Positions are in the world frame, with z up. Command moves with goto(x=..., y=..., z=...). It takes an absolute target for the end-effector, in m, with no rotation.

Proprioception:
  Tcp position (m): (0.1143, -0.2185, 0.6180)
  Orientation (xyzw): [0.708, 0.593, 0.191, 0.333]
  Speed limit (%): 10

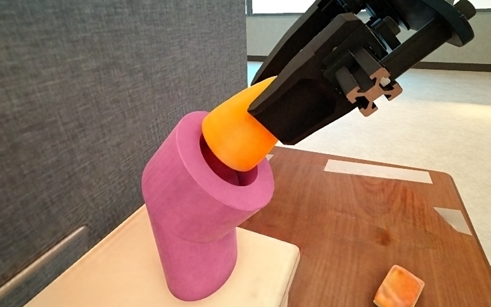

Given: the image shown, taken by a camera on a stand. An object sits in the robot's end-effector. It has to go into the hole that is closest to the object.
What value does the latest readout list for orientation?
[0.708, 0.593, 0.191, 0.333]
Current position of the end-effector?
(0.1143, -0.2185, 0.6180)
